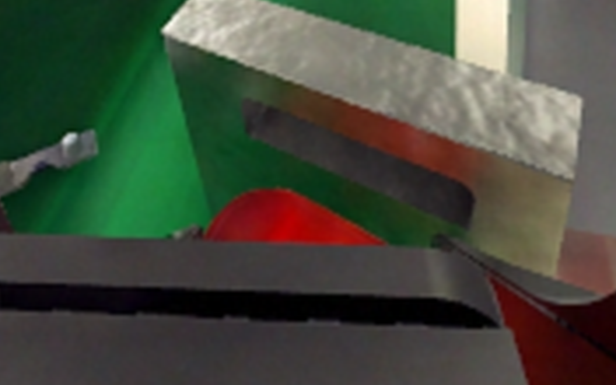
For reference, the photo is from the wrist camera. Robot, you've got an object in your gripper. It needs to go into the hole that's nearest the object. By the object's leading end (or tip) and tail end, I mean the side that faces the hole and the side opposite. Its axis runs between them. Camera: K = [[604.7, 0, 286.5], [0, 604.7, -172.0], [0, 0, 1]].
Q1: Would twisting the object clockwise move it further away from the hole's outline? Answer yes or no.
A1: Yes
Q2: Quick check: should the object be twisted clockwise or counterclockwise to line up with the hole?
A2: counterclockwise
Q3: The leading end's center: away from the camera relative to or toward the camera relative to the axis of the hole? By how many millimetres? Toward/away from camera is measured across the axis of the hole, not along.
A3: away, 12 mm
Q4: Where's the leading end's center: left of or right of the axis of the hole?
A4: right
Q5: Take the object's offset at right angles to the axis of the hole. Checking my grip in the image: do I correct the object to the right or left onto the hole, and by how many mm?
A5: Left, 6 mm
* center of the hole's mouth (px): (347, 158)
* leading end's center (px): (347, 231)
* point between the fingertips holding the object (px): (311, 247)
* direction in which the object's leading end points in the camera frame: [0.47, -0.44, 0.77]
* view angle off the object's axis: 64°
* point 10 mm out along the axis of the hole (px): (330, 196)
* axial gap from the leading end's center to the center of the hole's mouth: 9 mm
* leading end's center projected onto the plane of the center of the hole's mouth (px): (361, 197)
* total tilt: 1°
